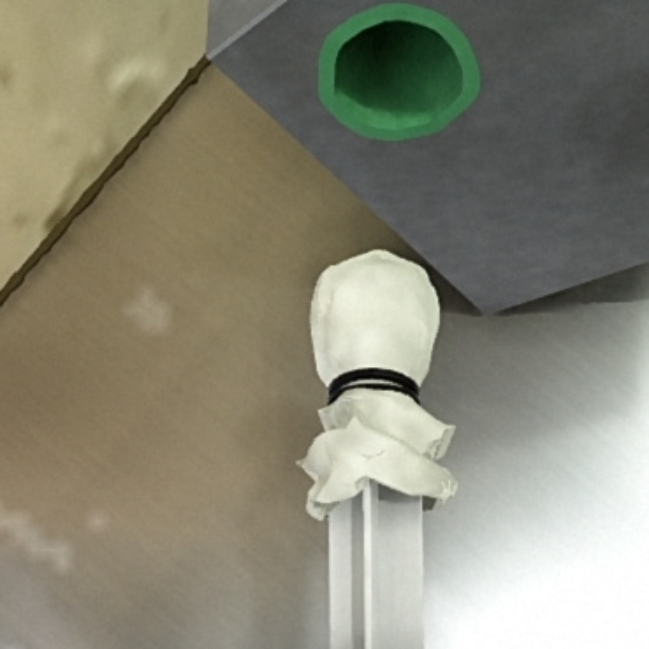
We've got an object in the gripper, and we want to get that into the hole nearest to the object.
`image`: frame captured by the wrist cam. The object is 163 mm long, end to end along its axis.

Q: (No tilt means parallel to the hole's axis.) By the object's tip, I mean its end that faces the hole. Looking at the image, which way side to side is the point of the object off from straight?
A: Left
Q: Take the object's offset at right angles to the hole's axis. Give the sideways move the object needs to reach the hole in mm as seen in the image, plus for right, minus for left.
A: +2.2 mm
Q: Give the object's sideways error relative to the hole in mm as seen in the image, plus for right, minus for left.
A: -2.2 mm
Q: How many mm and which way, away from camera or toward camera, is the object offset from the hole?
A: 2.7 mm toward the camera.
